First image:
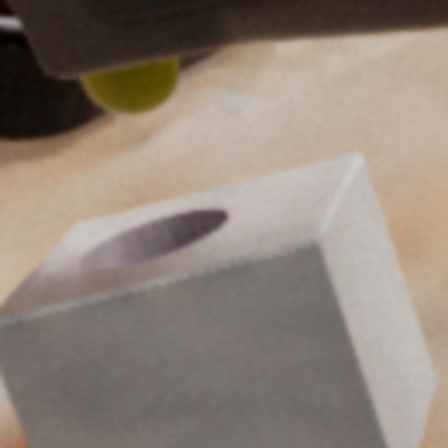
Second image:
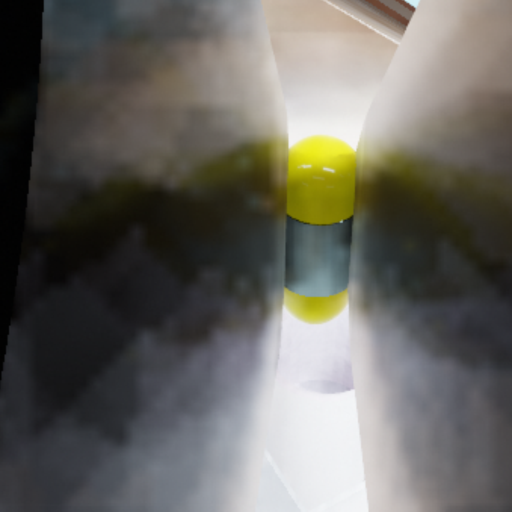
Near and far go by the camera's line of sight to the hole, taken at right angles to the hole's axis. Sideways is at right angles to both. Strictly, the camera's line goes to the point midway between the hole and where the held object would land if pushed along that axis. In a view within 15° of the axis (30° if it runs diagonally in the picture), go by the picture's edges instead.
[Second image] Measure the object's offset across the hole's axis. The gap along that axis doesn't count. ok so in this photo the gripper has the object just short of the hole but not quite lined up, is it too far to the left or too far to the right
too far to the left

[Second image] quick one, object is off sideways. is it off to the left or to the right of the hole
to the left

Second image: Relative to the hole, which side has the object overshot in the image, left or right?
Left

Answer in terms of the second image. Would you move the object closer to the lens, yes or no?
No

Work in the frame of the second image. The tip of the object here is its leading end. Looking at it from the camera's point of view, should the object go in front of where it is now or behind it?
behind
